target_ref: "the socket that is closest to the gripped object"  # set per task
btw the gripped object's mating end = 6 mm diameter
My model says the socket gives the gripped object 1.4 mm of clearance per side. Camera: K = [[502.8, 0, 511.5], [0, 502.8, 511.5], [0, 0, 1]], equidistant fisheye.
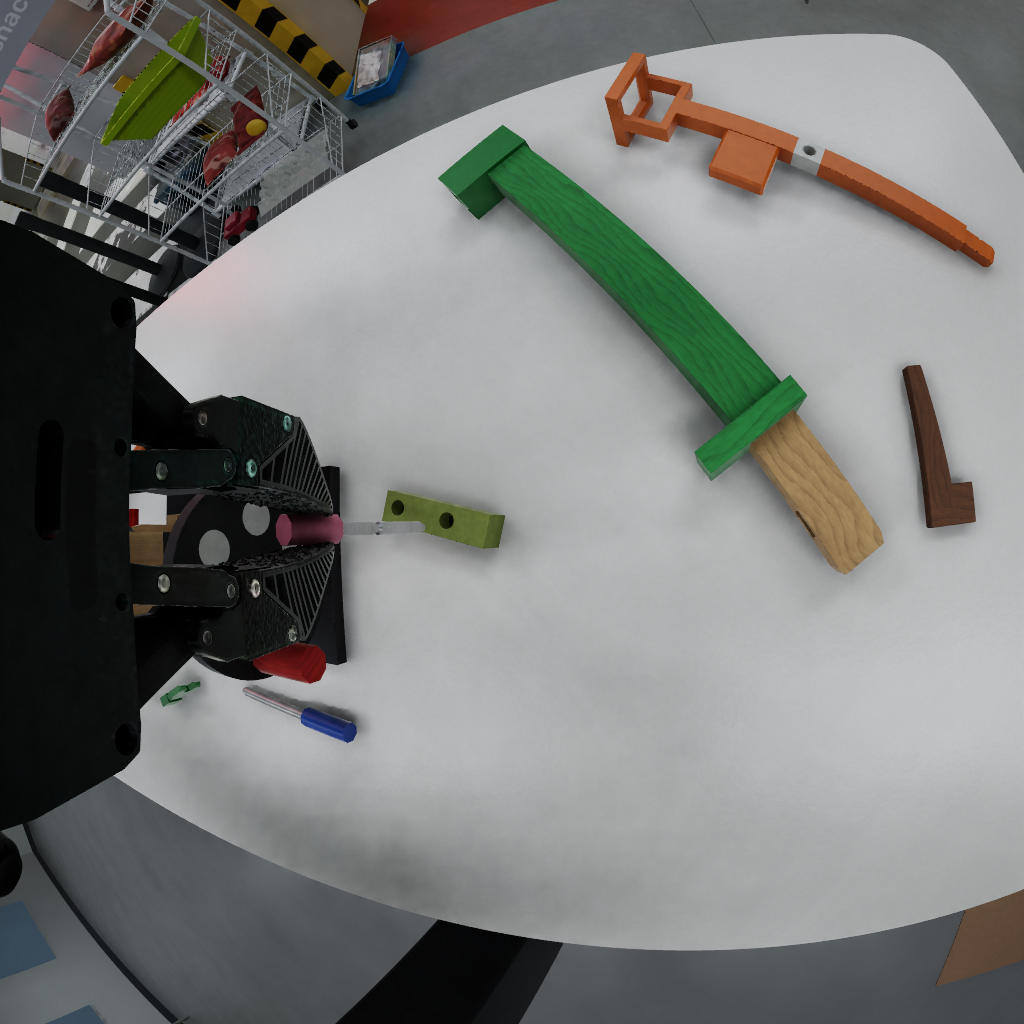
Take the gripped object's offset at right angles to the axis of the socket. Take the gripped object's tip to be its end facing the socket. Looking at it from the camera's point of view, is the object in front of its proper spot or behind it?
behind
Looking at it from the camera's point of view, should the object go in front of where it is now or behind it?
front
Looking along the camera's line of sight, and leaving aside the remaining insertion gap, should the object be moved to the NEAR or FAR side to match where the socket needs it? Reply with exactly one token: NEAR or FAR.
NEAR
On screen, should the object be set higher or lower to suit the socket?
higher
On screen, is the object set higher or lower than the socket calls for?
lower
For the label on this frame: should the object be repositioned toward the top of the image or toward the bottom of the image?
Top
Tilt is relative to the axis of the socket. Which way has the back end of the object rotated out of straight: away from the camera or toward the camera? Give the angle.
Away from the camera, 10°
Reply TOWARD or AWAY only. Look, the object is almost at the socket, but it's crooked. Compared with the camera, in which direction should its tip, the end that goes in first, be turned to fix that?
AWAY
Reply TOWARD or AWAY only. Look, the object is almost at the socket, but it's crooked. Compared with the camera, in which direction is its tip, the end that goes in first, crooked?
TOWARD
